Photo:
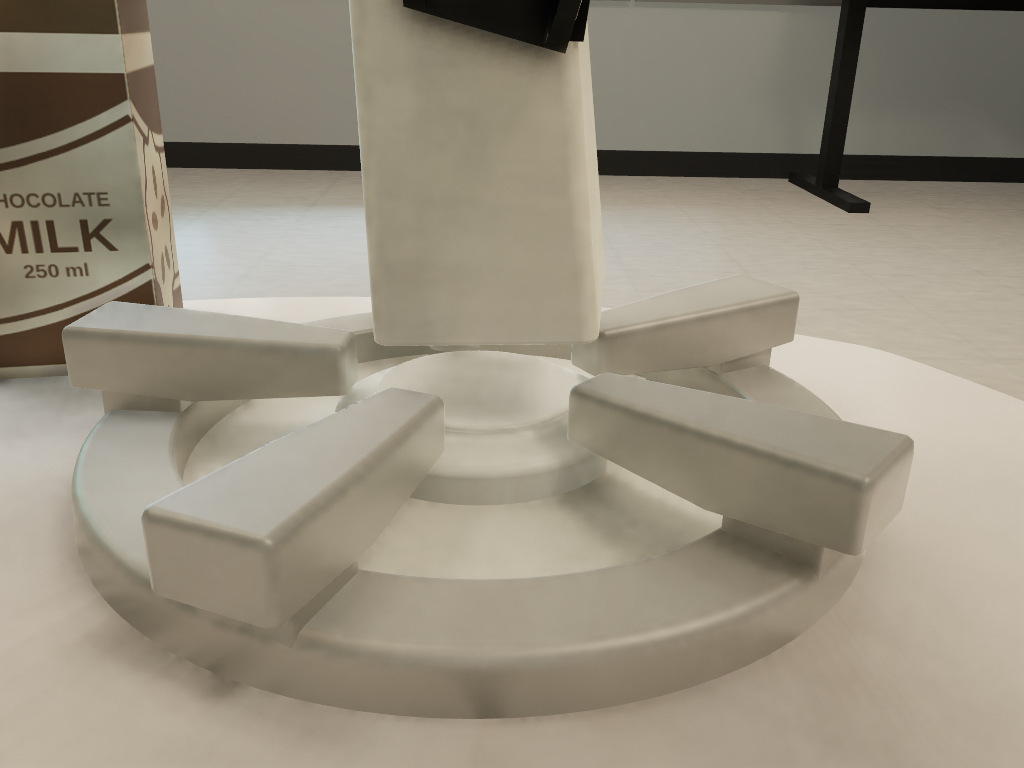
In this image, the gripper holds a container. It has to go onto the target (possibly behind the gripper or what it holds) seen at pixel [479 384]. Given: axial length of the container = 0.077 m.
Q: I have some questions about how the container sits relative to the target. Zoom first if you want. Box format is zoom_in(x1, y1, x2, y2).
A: zoom_in(180, 0, 810, 630)
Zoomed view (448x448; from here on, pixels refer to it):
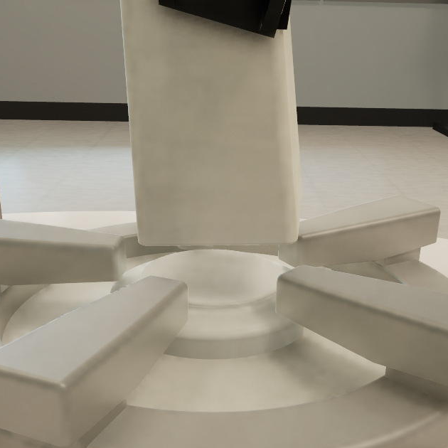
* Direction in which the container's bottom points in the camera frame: [0.06, 0.90, 0.43]
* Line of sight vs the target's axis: 68°
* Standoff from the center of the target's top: 14.6 mm
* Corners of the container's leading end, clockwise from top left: (170, 195), (302, 192), (297, 245), (135, 247)
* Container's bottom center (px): (226, 217)
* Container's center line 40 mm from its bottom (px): (213, 38)
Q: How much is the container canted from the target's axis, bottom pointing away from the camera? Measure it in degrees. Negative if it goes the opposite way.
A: 3
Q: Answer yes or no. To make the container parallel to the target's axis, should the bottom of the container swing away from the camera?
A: No
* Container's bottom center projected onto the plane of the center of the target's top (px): (225, 274)
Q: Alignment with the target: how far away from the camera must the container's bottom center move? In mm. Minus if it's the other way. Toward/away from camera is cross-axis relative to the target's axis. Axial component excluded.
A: 0.8
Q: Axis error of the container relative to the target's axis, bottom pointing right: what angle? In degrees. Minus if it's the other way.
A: 5
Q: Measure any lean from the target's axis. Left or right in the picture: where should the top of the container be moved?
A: Right
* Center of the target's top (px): (212, 273)
